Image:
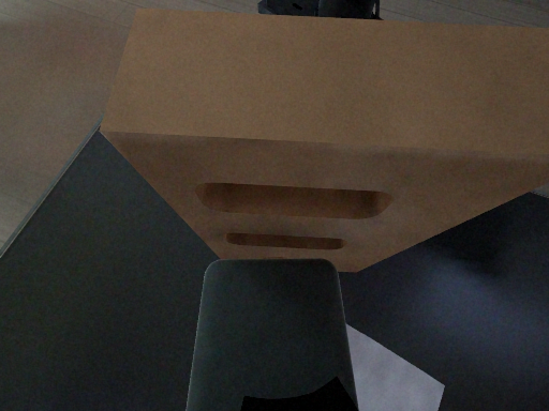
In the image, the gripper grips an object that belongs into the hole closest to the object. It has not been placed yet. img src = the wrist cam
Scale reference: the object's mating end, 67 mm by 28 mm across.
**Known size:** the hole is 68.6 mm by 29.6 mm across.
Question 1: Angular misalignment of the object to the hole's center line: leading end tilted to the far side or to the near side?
Far side
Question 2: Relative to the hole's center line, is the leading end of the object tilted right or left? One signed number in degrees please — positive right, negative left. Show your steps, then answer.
Leading end at (271, 264)
50 mm back along its center line: (272, 371)
If it were straight, that would be at (265, 370)
The difference has a component of 7.1 px right
At about 2.21 px/mm, that's 7.1 / 2.21 = 3.2 mm
Its tail end leans asin(3.2 / 50) = 4° that way, so its leading end points left
Final answer: -4
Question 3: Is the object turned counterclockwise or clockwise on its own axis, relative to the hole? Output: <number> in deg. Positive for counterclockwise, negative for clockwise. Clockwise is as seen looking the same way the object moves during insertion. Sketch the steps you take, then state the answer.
Across its leading end, its midline runs from (216, 264) to (326, 263)
Matched to the hole, that would run from (216, 264) to (326, 264)
So it's rolled about 1° counterclockwise
Final answer: 1
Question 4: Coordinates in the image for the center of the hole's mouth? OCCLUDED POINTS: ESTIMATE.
(284, 242)
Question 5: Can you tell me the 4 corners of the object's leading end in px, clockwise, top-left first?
(213, 256), (329, 255), (323, 271), (219, 272)
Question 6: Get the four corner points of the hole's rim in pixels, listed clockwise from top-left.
(220, 231), (352, 239), (339, 250), (227, 244)
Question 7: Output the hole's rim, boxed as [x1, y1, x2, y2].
[220, 231, 352, 250]
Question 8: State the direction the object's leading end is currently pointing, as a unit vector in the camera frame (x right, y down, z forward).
[-0.01, -0.80, 0.59]
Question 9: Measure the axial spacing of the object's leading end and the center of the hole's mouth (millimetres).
13.8 mm
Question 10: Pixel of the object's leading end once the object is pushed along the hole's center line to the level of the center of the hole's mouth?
(272, 239)
